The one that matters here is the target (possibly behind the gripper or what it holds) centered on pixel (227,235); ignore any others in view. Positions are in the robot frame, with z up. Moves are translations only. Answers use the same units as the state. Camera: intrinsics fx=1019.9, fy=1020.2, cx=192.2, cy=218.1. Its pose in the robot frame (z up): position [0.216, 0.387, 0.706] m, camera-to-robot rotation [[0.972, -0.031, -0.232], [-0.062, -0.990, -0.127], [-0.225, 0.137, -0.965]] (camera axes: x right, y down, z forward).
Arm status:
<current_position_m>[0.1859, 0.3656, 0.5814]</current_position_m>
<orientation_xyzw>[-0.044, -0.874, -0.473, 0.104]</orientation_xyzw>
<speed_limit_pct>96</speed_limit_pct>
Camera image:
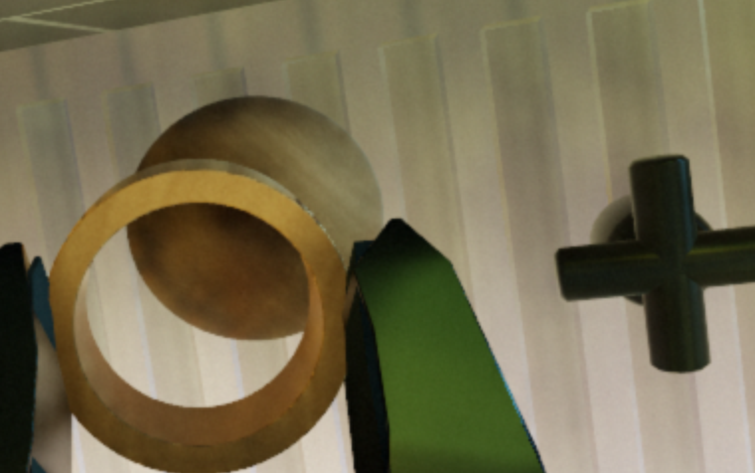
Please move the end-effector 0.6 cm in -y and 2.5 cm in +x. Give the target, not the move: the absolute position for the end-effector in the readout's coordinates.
[0.2109, 0.3596, 0.5814]

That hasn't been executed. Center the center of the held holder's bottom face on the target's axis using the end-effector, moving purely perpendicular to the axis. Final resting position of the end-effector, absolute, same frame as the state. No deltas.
[0.1899, 0.3742, 0.5814]
